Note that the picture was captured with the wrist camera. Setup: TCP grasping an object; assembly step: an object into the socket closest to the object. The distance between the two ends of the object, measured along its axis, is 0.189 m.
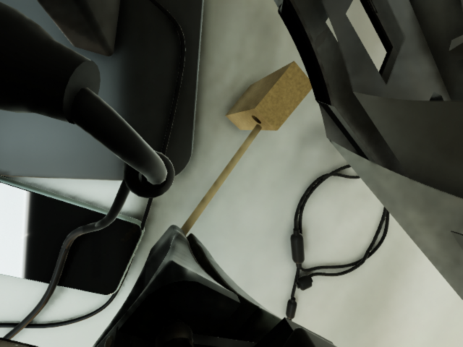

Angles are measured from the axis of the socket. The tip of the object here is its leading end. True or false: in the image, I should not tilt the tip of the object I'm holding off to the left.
True
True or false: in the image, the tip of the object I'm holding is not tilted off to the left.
False
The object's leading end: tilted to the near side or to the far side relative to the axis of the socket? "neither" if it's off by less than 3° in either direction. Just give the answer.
far side
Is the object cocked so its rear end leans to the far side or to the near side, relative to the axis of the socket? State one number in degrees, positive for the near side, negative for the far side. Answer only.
10
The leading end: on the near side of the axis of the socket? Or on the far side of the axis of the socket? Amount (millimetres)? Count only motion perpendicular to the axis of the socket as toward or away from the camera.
Hard to tell from this view: somewhere between 10.0 mm to the near side and 1.0 mm to the far side. A closer look or another angle would help.
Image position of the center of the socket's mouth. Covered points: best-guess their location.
(256, 119)
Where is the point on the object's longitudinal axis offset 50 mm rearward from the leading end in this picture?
(213, 189)
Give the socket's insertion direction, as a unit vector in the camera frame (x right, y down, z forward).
[0.64, -0.77, 0.02]
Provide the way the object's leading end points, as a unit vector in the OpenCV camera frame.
[0.57, -0.80, 0.19]
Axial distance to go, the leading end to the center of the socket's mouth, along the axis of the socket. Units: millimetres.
3.1 mm
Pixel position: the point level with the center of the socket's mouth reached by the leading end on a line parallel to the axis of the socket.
(262, 122)
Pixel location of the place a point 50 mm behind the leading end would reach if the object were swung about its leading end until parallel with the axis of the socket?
(209, 186)
